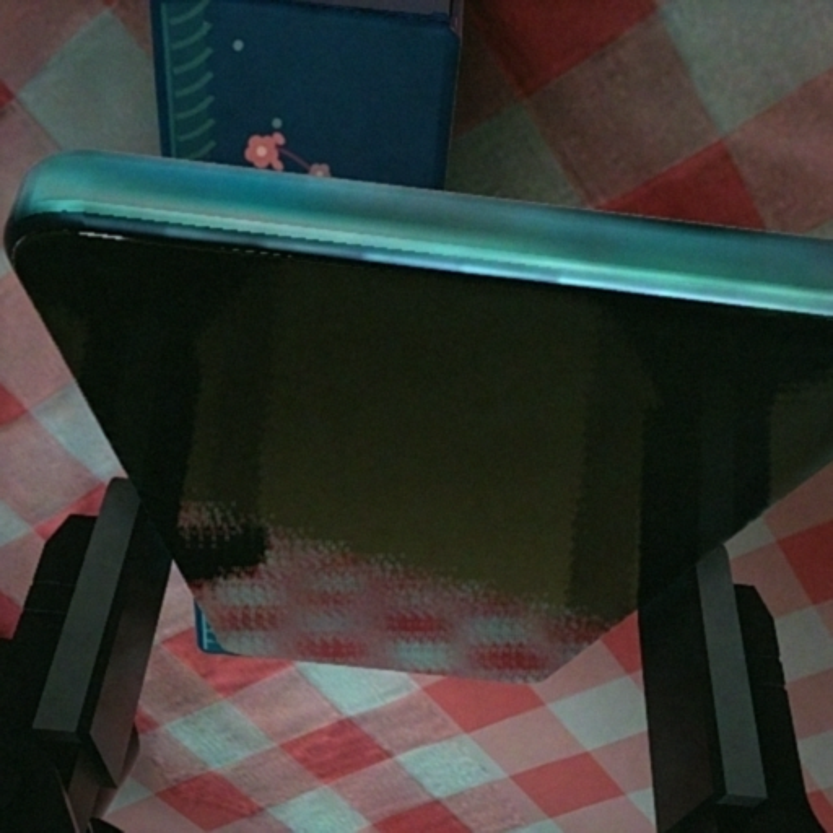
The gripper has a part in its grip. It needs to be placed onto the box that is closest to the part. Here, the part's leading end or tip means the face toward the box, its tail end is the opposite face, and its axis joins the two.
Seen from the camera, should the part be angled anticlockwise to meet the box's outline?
Yes
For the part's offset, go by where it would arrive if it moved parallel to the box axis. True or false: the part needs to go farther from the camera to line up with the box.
True
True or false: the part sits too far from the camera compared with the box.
False
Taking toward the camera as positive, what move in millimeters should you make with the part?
-20.3 mm
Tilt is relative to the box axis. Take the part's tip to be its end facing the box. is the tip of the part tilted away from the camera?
no
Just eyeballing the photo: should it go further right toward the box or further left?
It should go further left.
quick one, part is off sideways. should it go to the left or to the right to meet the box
to the left
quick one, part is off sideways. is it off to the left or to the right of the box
to the right
